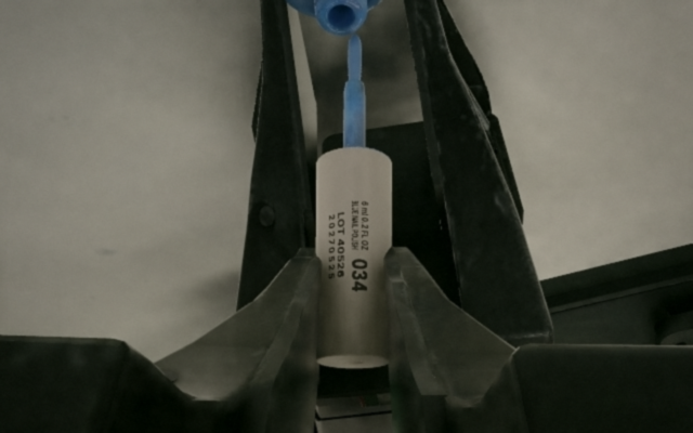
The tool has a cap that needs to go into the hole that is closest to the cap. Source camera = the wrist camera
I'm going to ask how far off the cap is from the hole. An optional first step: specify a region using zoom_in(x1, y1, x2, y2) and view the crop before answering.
zoom_in(260, 0, 440, 180)
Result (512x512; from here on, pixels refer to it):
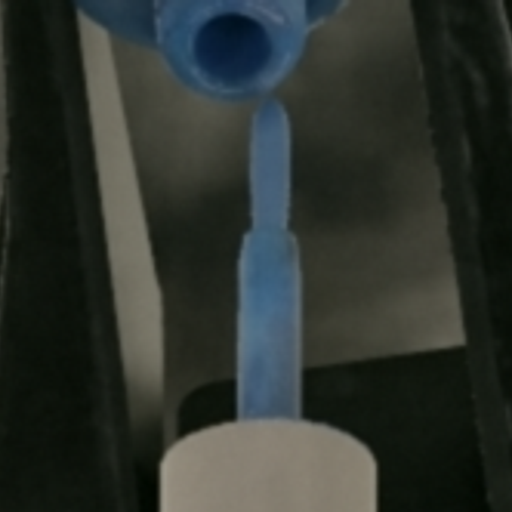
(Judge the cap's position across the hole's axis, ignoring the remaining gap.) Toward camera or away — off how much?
4.1 mm away from the camera.
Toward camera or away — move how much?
4.1 mm toward the camera.
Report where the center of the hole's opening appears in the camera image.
(232, 48)
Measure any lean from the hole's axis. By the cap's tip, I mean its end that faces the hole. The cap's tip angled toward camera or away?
toward
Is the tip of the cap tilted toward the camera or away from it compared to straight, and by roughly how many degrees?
Toward the camera, 19.1°
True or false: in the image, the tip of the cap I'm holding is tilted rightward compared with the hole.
True
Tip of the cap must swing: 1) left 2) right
1
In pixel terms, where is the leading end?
(270, 103)
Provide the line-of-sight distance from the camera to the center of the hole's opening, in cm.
16.9 cm
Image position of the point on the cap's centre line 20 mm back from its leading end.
(269, 309)
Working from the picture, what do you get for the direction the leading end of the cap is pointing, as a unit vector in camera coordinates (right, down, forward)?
[0.01, -0.93, 0.38]
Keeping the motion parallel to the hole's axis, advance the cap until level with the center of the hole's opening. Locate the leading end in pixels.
(269, 88)
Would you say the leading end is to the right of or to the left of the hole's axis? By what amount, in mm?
Right, 2.8 mm
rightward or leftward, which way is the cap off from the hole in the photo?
rightward
